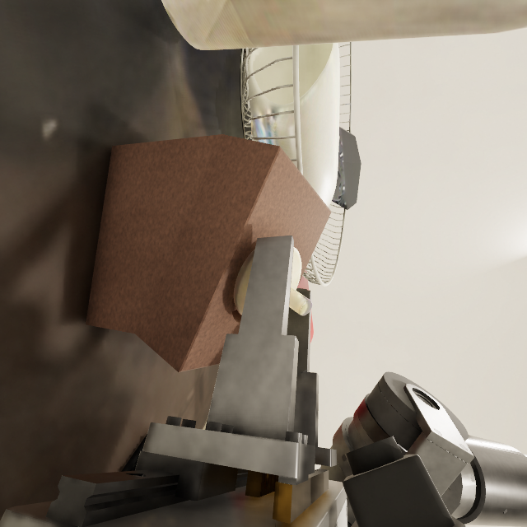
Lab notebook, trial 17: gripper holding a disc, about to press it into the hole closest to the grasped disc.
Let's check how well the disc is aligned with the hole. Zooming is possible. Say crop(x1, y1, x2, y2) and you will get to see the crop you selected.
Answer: crop(180, 170, 370, 360)
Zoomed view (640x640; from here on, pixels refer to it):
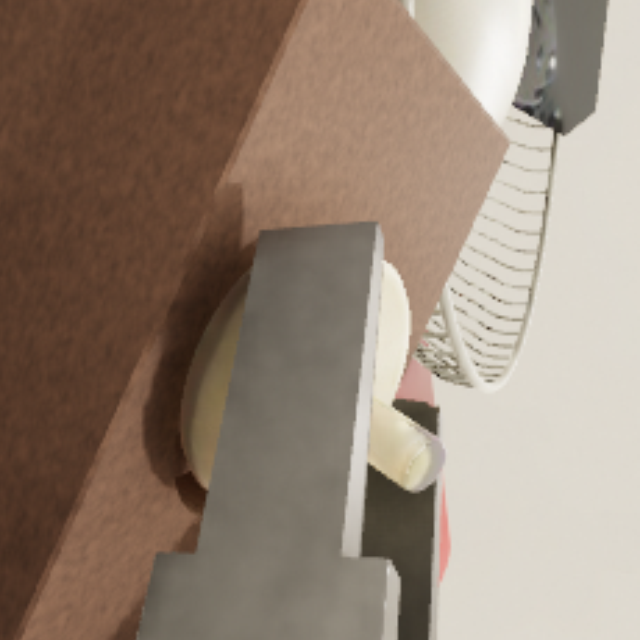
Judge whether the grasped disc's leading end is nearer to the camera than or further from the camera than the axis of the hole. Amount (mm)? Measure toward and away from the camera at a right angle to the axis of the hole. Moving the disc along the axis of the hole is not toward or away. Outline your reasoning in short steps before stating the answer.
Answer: Leading end at [270, 364], hole at [267, 397]
Gap along the axis ≈ 1.9 mm
Pushed straight in, it lands at [261, 359]
Its miss has a component of 23.3 px nearer to the camera
Scale that way ≈ 3.2 px/mm
Offset = 23.3 / 3.2 = 7.3 mm
Answer: Nearer, 7.3 mm
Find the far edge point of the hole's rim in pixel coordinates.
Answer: [319, 423]
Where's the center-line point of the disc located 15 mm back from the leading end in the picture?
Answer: [353, 405]
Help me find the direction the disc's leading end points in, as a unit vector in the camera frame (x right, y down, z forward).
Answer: [-0.78, -0.35, 0.51]
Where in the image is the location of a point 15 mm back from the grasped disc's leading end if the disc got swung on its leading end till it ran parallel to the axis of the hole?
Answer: [353, 406]
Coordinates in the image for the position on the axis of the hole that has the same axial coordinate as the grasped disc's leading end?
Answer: [277, 402]
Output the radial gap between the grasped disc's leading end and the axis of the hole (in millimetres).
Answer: 8.7 mm
